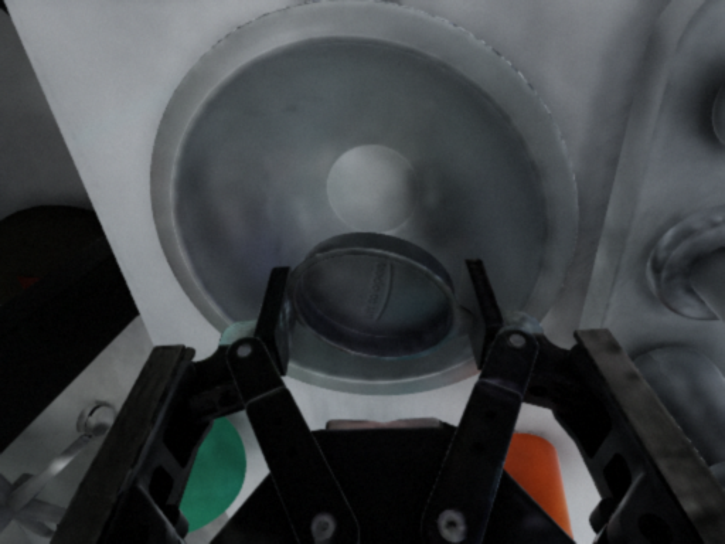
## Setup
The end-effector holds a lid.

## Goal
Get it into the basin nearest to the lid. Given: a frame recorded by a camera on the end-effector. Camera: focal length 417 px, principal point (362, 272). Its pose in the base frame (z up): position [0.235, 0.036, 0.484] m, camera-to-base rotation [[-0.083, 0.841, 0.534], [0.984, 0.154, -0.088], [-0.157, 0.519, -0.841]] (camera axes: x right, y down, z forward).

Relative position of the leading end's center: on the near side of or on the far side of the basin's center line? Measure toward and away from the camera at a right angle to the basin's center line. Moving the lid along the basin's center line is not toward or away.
Far side

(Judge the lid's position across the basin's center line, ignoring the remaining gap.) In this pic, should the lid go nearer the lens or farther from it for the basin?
Nearer

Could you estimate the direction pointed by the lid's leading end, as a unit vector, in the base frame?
[-0.26, 0.01, -0.97]

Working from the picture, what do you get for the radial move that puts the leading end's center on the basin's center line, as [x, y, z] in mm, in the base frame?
[-11.4, -12.6, 0.0]

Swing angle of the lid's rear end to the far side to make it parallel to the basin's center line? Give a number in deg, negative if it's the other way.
-15

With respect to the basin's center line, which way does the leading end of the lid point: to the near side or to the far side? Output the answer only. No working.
Near side

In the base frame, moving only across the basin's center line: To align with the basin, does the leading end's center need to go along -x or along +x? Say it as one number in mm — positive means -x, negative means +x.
11.4

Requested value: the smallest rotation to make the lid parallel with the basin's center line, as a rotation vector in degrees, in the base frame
[-1, -15, 0]

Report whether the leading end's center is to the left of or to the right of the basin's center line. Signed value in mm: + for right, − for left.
14.3

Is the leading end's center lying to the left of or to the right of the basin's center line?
Right

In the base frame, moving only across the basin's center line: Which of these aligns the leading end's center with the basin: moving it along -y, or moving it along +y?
-y
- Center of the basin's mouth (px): (349, 250)
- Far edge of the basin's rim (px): (315, 374)
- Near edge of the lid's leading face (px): (395, 236)
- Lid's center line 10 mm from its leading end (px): (370, 311)
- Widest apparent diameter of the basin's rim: 379 px
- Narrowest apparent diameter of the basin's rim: 333 px
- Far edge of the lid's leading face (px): (359, 332)
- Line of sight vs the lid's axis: 50 deg
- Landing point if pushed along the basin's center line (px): (378, 279)
